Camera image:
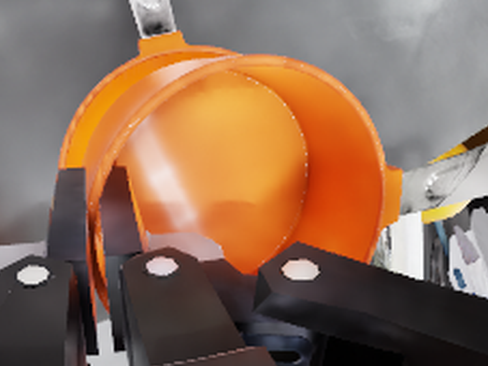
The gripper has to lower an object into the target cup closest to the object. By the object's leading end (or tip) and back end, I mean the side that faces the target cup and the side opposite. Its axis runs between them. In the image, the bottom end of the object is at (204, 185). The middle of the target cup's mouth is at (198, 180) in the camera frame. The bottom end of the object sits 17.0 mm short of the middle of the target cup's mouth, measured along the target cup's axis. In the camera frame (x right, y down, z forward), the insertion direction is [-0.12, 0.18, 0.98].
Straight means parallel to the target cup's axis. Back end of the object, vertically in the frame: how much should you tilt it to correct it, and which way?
15.1°, up

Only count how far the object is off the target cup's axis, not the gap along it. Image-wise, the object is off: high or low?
Low

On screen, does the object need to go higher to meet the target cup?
Yes

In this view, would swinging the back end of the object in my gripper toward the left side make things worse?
No

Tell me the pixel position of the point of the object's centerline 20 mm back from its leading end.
(232, 207)

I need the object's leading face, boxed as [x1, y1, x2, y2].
[79, 59, 312, 296]

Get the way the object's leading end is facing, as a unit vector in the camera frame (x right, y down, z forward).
[-0.28, -0.09, 0.96]

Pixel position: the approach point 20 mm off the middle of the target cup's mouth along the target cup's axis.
(210, 180)

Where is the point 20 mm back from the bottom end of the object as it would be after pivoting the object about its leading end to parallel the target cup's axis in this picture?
(219, 185)

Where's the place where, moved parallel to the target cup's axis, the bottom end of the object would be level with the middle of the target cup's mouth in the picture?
(195, 184)
